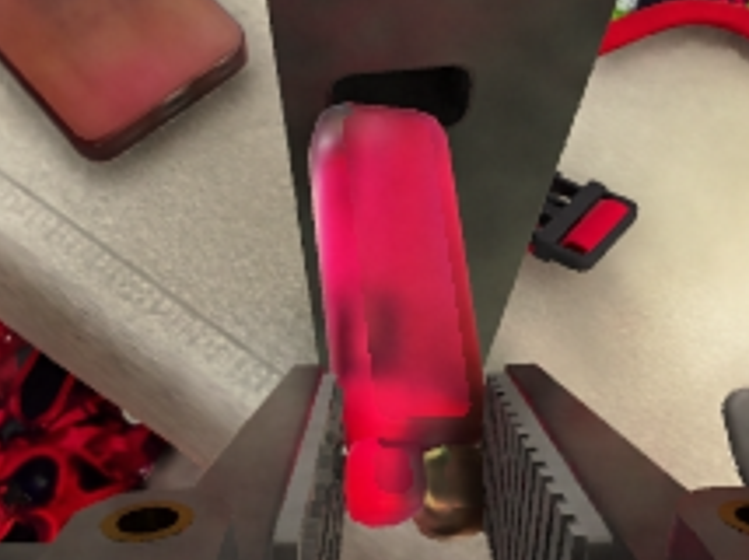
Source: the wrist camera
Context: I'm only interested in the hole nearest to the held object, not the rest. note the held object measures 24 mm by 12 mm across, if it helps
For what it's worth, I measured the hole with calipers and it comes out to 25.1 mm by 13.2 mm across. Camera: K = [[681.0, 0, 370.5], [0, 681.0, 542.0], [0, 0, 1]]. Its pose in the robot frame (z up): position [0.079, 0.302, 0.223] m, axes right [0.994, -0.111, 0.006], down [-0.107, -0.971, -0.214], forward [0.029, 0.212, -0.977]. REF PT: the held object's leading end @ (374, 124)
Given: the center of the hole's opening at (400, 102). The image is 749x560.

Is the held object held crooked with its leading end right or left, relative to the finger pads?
left
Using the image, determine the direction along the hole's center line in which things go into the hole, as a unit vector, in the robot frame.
[0.00, 1.00, 0.00]
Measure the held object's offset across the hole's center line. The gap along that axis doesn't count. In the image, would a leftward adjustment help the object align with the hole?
No
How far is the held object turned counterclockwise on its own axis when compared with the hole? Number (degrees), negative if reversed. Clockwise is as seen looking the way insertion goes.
-13
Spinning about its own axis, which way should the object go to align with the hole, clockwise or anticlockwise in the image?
It should go anticlockwise.
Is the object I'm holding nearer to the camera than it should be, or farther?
It's nearer than it should be.
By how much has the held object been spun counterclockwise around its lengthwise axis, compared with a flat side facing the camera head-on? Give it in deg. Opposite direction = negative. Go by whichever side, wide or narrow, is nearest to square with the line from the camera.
-19
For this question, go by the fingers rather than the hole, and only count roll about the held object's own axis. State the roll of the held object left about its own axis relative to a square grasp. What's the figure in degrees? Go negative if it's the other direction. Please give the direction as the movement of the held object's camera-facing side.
-14
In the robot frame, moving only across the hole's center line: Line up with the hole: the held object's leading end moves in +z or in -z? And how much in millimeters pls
1.5 mm -z
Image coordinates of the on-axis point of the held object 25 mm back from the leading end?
(390, 250)
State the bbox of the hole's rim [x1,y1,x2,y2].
[330, 65, 471, 136]
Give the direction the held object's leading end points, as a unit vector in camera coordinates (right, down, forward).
[-0.11, -0.97, 0.20]
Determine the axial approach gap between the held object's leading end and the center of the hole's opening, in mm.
5.5
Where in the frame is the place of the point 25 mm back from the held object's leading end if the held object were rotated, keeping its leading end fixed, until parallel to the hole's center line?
(391, 249)
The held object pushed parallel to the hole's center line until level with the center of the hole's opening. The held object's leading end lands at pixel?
(371, 98)
